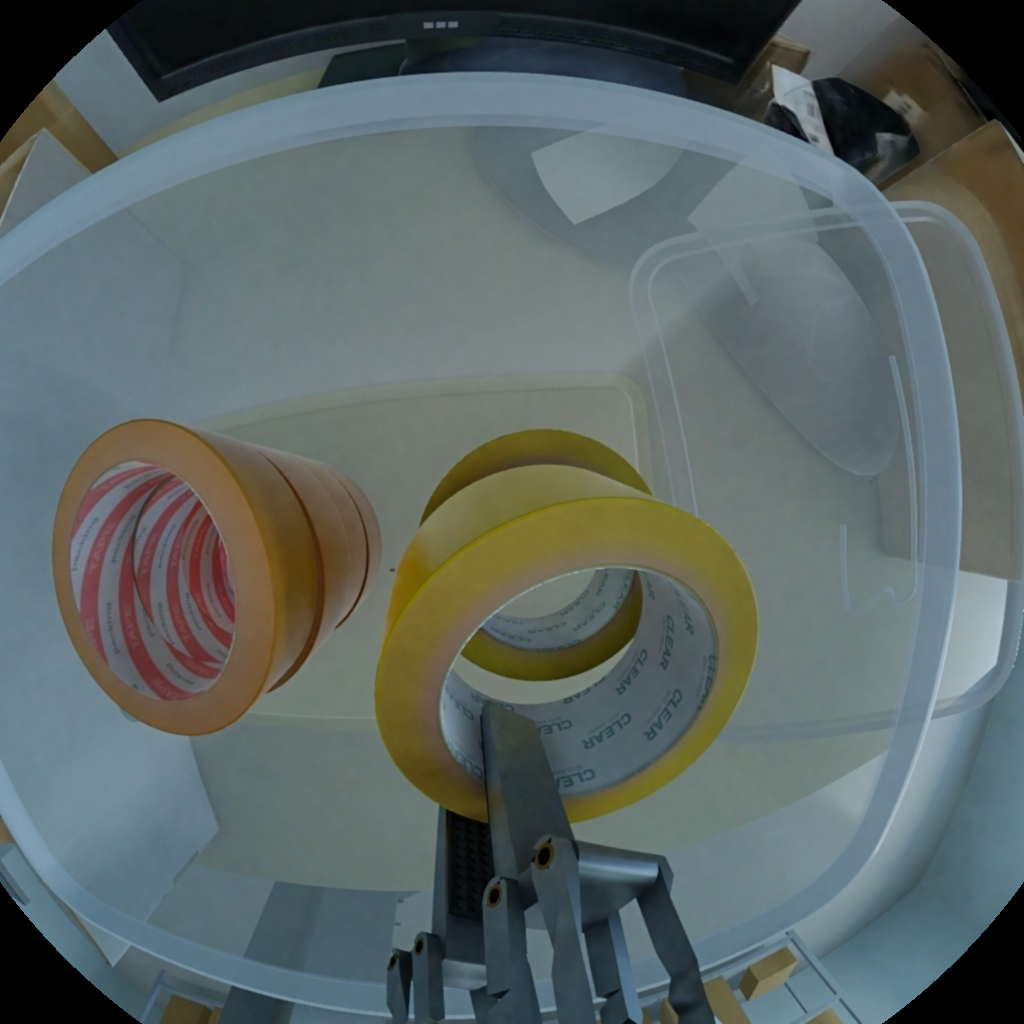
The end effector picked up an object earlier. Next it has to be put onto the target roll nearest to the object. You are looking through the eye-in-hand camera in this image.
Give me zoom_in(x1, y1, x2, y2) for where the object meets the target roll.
zoom_in(150, 370, 730, 950)
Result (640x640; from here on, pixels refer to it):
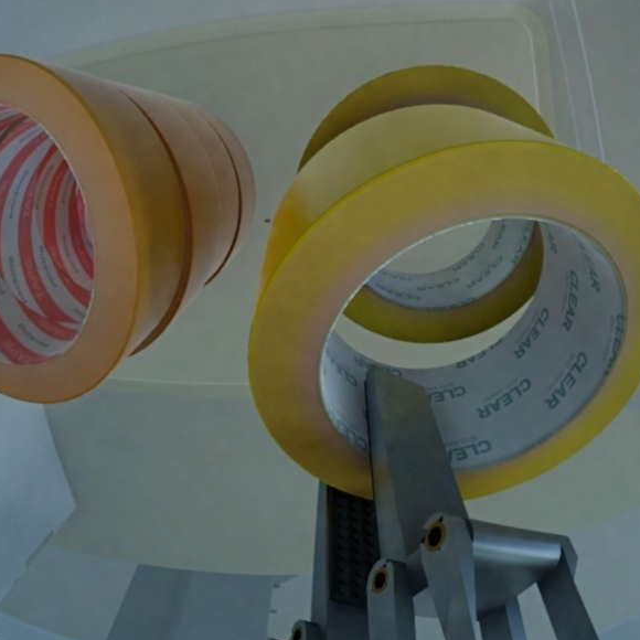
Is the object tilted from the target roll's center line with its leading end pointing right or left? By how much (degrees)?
4° left
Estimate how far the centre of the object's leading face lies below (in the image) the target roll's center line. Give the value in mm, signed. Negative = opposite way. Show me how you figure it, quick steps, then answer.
Leading end at (432, 267), target roll at (438, 210)
Gap along the axis ≈ 20.4 mm
Pushed straight on, it lands at (423, 254)
Its miss has a component of 44.2 px down in the image
Scale that way ≈ 2.42 px/mm
Offset = 44.2 / 2.42 = 18.3 mm
Answer: 18.3
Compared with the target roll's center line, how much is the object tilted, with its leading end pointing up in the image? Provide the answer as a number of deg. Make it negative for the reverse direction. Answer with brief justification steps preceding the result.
Leading end at (432, 267)
50 mm back along its center line: (473, 346)
If it were straight, that would be at (464, 316)
The difference has a component of 32.5 px down in the image
At about 3.34 px/mm, that's 32.5 / 3.34 = 9.7 mm
Its tail end leans asin(9.7 / 50) = 11° that way, so its leading end points up in the image
Answer: 11
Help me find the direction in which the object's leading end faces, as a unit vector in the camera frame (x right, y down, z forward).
[-0.17, -0.23, 0.96]
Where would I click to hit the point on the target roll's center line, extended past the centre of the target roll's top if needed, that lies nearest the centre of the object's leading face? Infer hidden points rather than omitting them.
(449, 218)
